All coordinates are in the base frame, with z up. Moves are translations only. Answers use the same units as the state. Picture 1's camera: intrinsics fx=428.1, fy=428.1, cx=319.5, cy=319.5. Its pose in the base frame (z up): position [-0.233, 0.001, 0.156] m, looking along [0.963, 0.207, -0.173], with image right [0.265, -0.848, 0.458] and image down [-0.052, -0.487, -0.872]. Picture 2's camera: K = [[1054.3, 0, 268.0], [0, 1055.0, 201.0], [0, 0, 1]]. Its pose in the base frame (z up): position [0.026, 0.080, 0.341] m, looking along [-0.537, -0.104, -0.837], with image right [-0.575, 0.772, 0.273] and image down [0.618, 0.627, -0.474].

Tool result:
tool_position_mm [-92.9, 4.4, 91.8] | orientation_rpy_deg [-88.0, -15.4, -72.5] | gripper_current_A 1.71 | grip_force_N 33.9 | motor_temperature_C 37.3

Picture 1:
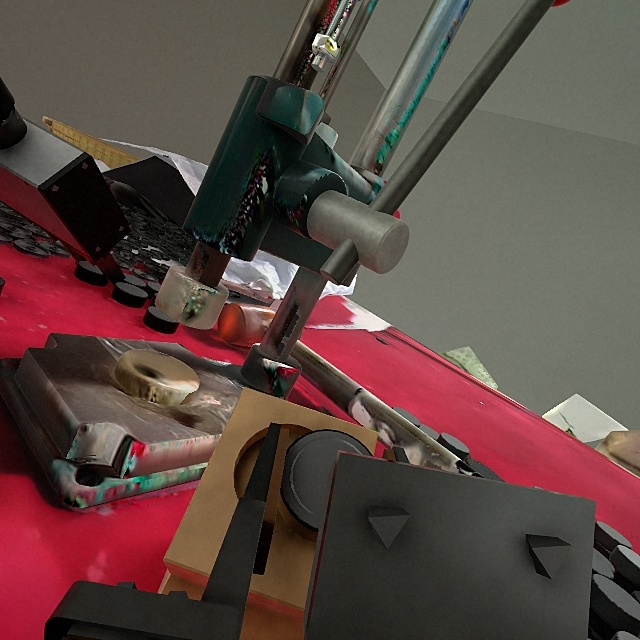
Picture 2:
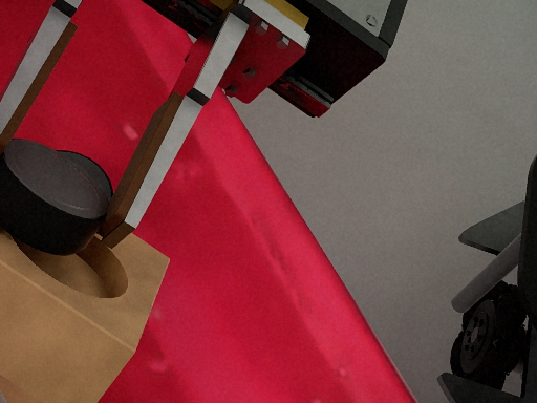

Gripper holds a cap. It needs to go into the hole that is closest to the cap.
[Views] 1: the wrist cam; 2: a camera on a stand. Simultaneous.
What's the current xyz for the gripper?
[-92.9, 4.4, 91.8]

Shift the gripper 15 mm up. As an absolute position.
[-92.9, 4.4, 106.8]

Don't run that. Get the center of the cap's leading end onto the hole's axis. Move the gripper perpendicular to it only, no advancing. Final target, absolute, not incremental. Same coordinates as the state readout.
[-93.9, 18.6, 90.9]
